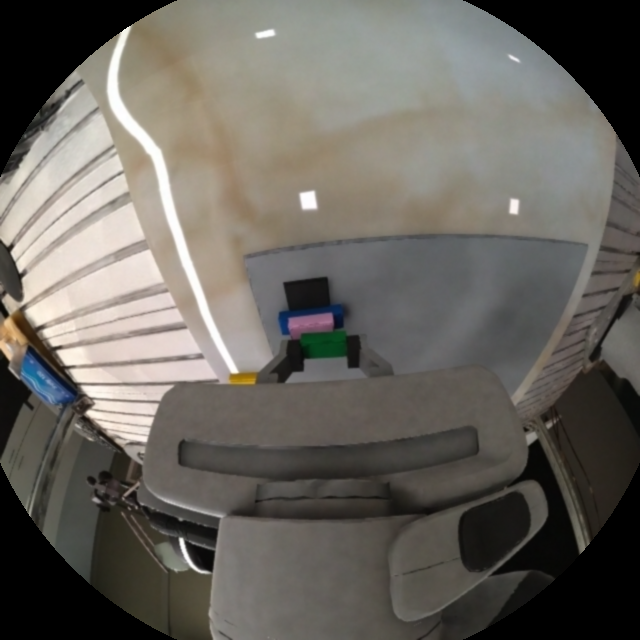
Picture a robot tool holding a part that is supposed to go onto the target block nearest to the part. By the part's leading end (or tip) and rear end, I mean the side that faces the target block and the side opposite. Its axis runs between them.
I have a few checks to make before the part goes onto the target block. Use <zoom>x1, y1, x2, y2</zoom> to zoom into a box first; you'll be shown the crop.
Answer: <zoom>260, 310, 370, 420</zoom>
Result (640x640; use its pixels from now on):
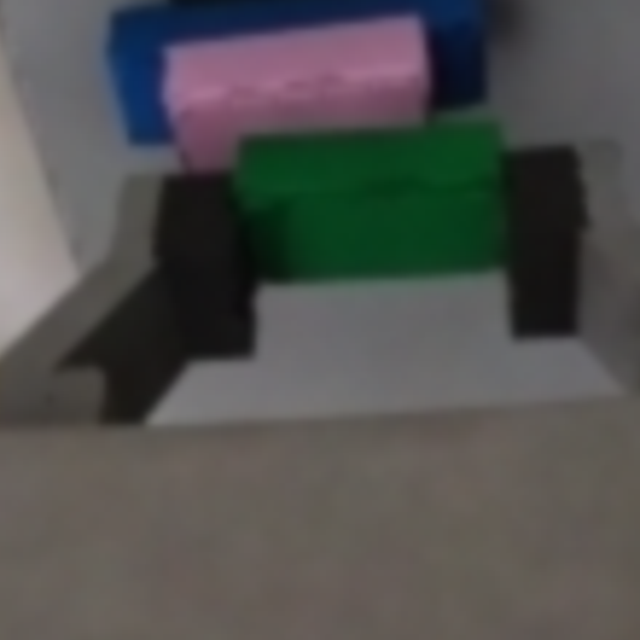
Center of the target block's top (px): (304, 139)
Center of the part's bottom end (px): (373, 176)
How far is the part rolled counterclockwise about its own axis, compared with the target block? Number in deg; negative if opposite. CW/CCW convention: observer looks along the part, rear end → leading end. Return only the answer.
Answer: -1.7
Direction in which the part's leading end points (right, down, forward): [0.00, -0.61, 0.80]
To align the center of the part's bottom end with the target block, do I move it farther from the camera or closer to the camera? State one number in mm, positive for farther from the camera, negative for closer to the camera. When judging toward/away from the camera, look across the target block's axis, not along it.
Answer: -6
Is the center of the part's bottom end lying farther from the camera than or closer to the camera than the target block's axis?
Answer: Farther
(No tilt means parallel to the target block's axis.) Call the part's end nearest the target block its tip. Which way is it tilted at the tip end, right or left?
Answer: right
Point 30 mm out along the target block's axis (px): (316, 323)
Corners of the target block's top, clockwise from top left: (173, 110), (420, 80), (428, 166), (193, 194)
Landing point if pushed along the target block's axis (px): (372, 169)
